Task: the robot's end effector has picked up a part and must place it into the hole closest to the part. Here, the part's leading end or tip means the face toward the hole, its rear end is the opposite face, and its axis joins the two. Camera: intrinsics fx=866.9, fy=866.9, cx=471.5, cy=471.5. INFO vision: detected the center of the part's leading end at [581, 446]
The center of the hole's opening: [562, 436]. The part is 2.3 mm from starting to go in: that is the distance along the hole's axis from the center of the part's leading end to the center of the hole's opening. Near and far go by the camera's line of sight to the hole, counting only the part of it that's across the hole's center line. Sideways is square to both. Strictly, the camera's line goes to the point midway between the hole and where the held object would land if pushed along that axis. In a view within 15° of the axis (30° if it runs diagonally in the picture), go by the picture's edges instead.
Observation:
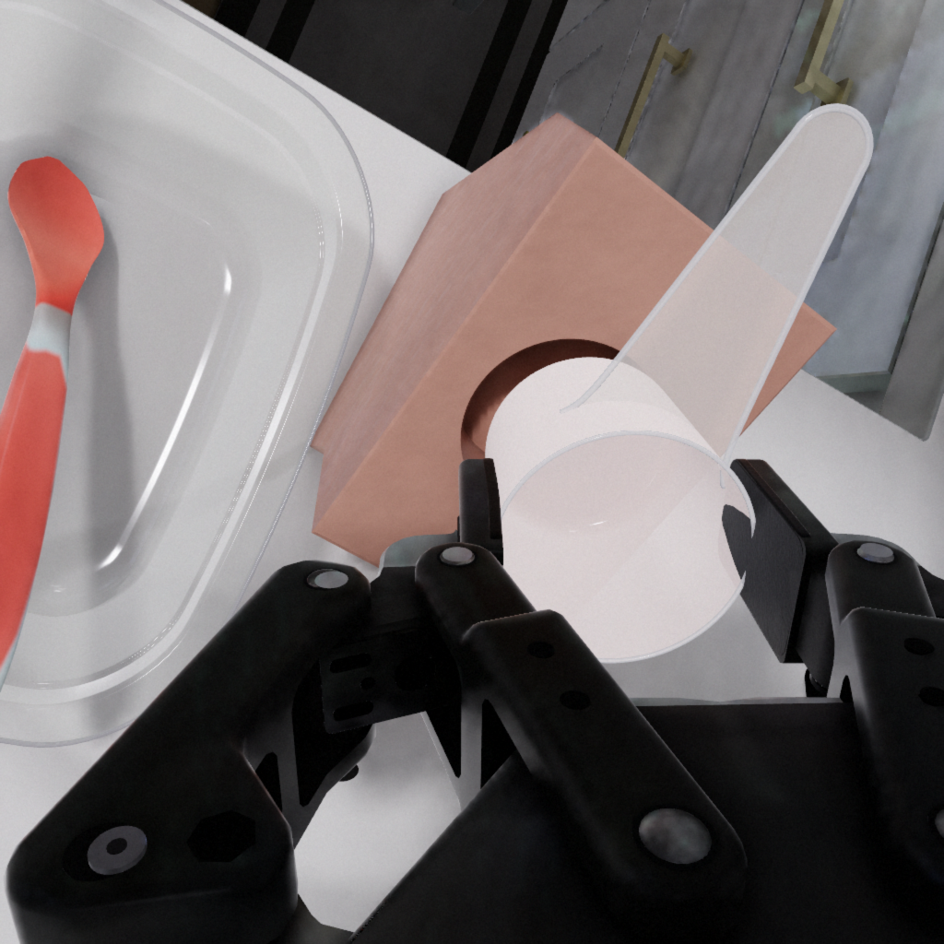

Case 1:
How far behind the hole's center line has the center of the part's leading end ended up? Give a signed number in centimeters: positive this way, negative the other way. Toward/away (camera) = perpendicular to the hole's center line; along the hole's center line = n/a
0.3

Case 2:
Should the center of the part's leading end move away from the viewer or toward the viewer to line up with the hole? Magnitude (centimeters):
0.3 cm toward

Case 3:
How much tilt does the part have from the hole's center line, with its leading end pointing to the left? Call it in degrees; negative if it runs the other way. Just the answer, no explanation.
-1

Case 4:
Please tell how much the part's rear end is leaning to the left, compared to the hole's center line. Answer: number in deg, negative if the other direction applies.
1

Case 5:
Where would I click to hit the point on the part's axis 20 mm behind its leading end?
[596, 485]

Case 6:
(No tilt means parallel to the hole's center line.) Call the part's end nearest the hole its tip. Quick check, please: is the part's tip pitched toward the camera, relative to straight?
No

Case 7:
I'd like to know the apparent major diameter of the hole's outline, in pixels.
206

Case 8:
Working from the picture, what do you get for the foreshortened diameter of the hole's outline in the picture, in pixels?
180

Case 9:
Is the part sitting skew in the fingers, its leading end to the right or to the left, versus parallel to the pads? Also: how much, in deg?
1 degree left

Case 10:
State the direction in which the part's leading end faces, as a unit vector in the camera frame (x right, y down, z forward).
[-0.04, -0.43, 0.90]

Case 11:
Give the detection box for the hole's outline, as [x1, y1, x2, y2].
[460, 338, 662, 523]

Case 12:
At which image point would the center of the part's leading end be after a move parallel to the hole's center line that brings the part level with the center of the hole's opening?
[579, 441]
